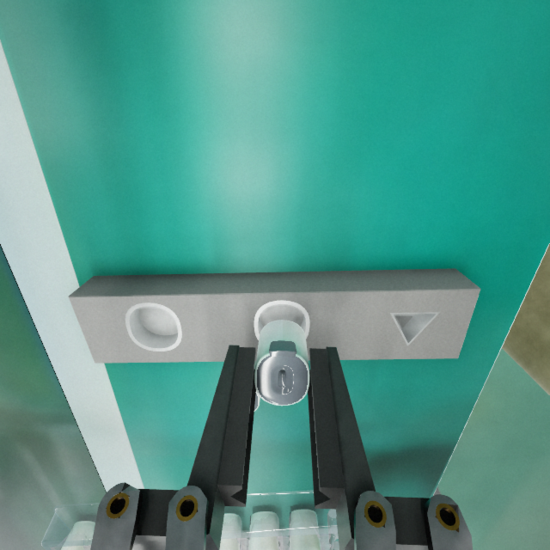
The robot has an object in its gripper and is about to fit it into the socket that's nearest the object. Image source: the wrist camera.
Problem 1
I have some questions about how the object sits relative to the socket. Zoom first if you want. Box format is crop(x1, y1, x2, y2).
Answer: crop(200, 250, 370, 420)
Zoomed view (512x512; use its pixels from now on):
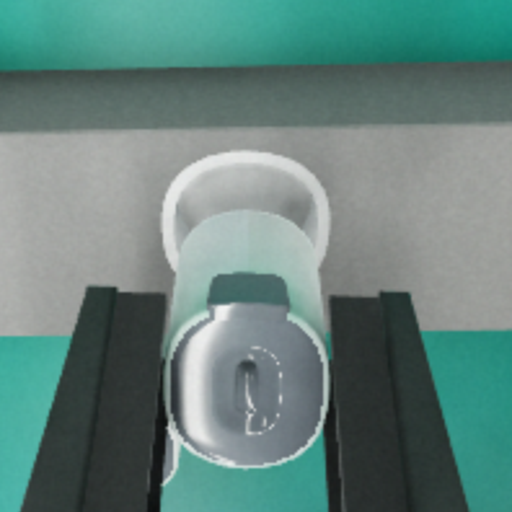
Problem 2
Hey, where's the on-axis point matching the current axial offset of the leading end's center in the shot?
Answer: (246, 261)
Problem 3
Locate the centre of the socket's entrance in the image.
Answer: (245, 229)
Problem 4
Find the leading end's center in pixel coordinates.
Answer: (247, 282)
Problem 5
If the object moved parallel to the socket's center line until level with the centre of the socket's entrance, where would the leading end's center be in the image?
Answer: (246, 248)
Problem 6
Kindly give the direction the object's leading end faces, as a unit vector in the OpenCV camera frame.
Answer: [0.03, -0.25, 0.97]
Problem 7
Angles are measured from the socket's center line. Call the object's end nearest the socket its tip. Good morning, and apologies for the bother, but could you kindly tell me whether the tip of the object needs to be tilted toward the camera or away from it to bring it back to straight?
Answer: Toward
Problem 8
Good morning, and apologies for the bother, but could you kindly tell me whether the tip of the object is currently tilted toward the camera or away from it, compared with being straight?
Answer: Away
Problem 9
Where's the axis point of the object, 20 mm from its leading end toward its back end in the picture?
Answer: (246, 337)
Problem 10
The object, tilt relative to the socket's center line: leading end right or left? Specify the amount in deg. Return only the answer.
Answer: 1 degree right
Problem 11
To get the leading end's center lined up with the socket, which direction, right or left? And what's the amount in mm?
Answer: 0.1 mm left
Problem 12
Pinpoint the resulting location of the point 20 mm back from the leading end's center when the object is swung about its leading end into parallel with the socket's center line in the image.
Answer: (248, 358)
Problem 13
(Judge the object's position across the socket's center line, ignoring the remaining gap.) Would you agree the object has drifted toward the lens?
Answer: No
